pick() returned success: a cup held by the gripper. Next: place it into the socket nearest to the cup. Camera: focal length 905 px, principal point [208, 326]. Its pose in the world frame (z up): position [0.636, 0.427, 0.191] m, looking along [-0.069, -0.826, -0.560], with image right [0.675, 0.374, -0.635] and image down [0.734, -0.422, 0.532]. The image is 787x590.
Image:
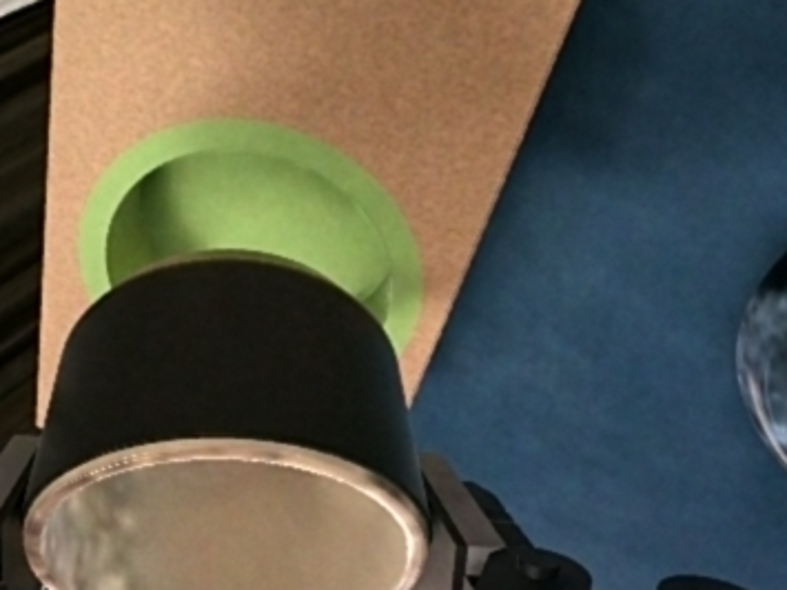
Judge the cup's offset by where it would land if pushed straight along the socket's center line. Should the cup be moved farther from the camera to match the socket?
Yes

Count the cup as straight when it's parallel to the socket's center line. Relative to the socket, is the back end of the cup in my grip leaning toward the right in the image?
Yes

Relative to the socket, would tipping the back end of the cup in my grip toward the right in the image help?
No

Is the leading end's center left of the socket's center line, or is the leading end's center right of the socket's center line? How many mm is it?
2 mm right

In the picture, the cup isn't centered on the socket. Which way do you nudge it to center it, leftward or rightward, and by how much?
Leftward, 2 mm

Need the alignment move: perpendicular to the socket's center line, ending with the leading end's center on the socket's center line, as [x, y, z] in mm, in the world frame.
[1.6, -9.2, 2.4]

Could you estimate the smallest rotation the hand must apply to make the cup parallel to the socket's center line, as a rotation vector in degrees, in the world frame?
[-1, -14, 5]

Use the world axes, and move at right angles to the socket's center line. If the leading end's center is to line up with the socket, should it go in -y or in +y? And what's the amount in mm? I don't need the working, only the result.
9 mm -y

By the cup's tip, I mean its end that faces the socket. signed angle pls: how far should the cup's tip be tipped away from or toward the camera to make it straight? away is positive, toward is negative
+6.5°

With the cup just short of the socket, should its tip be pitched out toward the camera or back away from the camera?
Back away from the camera
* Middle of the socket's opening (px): [243, 281]
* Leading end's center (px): [229, 346]
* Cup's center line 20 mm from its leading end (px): [227, 440]
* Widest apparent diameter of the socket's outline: 293 px
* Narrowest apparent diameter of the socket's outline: 235 px
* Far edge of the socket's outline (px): [207, 381]
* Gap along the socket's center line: 32 mm
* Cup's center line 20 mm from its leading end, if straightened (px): [201, 423]
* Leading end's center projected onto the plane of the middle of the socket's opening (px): [264, 248]
